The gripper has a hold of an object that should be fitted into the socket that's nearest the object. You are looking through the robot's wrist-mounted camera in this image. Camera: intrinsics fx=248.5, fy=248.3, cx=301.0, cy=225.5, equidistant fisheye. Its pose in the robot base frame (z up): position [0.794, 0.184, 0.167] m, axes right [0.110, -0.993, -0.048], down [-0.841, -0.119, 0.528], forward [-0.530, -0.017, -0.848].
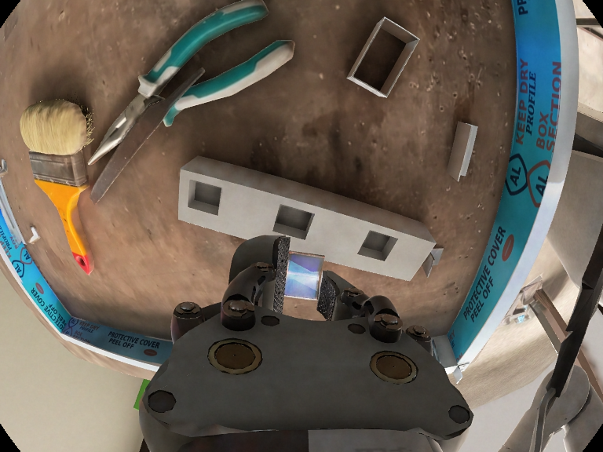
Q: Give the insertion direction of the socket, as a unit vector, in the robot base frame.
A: [0.00, 0.00, -1.00]
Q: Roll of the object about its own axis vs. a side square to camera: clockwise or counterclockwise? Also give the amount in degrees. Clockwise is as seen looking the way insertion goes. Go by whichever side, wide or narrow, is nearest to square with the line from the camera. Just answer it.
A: Clockwise, 6°
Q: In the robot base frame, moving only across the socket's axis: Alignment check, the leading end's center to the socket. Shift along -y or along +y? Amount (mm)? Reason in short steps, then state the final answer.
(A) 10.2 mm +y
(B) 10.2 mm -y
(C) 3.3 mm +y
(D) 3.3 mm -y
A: Move right ≈ -10.0 mm, along [0.02, -1.00, 0.00]
Move to the far side ≈ -11.8 mm, along [-1.00, -0.02, 0.00]
y: -10.0 × -1.0 + -11.8 × -0.02 = 10.2 mm
Answer: A
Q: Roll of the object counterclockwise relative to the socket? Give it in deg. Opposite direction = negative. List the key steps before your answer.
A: Across its leading end, its midline runs from (287, 262) to (321, 266)
Matched to the socket, that would run from (287, 260) to (320, 268)
So it's rolled about 8° counterclockwise
Answer: 8
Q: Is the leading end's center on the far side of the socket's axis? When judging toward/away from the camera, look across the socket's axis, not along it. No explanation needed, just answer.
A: Yes
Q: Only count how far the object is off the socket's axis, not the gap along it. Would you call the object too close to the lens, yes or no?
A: No
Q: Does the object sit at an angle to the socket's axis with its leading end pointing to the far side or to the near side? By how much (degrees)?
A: Near side, 4°
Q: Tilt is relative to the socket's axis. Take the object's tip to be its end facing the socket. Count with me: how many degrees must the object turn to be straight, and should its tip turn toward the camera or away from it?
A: 4 degrees, away from the camera.
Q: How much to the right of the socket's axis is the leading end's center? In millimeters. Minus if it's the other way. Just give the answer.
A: 10.0
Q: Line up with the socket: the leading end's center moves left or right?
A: Left
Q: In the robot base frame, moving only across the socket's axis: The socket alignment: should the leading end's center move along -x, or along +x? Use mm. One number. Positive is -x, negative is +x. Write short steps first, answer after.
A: Move right ≈ -10.0 mm, along [0.02, -1.00, 0.00]
Move to the far side ≈ -11.8 mm, along [-1.00, -0.02, 0.00]
x: -10.0 × 0.02 + -11.8 × -1.0 = 11.6 mm
Answer: -11.6
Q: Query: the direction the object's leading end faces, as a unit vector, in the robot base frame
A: [0.07, 0.00, -1.00]
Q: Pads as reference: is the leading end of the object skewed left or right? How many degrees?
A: Right, 1°
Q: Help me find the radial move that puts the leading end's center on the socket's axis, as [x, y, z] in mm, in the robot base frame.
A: [11.5, 10.2, 0.0]
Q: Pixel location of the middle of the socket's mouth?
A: (293, 222)
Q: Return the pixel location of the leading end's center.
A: (304, 264)
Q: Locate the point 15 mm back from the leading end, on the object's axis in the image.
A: (303, 283)
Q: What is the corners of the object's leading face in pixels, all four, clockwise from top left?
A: (289, 250), (324, 255), (318, 277), (285, 272)
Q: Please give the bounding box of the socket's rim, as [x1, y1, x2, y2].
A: [272, 203, 315, 240]
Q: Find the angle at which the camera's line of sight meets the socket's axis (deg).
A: 32°
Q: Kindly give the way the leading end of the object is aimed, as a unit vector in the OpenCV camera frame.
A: [0.06, -0.58, 0.81]
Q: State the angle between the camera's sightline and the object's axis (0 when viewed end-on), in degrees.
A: 45°
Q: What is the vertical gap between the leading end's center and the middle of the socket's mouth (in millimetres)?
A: 28.0 mm
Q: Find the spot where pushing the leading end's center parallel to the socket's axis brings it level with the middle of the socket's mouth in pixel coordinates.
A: (306, 238)
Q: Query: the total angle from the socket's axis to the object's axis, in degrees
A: 4°
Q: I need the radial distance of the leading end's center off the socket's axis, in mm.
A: 15.4 mm
